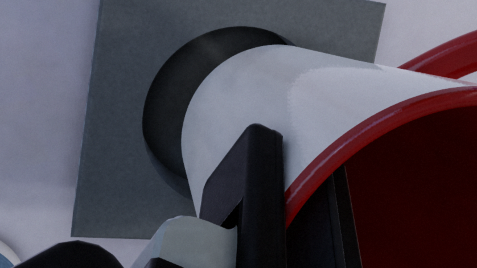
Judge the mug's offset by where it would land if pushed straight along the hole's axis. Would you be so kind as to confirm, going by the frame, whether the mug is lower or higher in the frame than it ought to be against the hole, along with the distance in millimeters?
Lower, 3.6 mm
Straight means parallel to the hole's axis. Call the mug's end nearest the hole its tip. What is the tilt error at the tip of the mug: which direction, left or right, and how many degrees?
Left, 2.1°
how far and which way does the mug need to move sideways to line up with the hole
10.3 mm left
